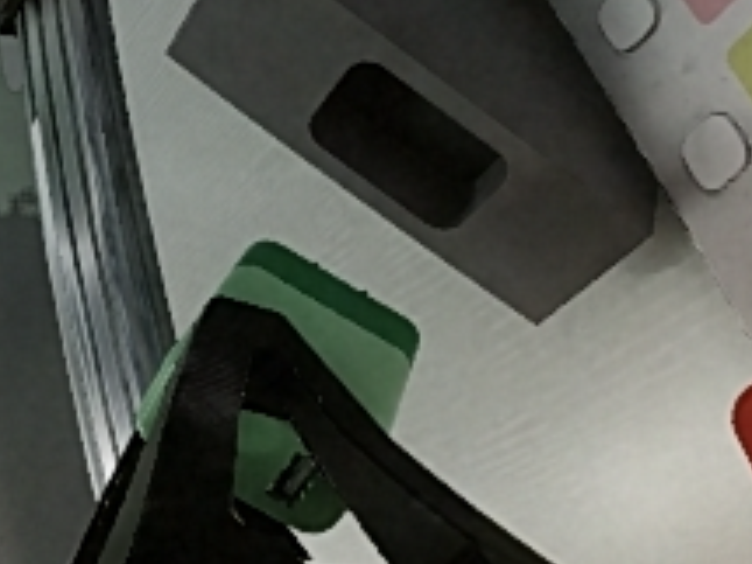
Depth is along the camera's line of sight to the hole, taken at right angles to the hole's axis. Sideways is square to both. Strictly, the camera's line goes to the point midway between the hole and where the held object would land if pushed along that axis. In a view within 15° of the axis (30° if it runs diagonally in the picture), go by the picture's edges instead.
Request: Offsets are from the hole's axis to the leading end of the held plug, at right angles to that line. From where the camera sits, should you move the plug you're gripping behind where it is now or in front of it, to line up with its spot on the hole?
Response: In front
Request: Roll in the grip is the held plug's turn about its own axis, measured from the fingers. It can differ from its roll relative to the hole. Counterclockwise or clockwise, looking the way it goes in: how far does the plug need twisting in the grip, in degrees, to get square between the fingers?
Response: clockwise, 2.5 degrees
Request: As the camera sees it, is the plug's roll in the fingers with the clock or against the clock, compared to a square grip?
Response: against the clock
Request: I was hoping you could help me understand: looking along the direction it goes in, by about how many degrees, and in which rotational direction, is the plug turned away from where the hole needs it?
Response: 7.8° counterclockwise
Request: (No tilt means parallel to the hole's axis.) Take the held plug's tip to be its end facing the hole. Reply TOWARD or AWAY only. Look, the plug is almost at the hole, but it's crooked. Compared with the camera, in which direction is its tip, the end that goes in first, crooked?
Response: AWAY
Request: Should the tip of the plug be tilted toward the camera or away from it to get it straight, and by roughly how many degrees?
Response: Toward the camera, 15.5°
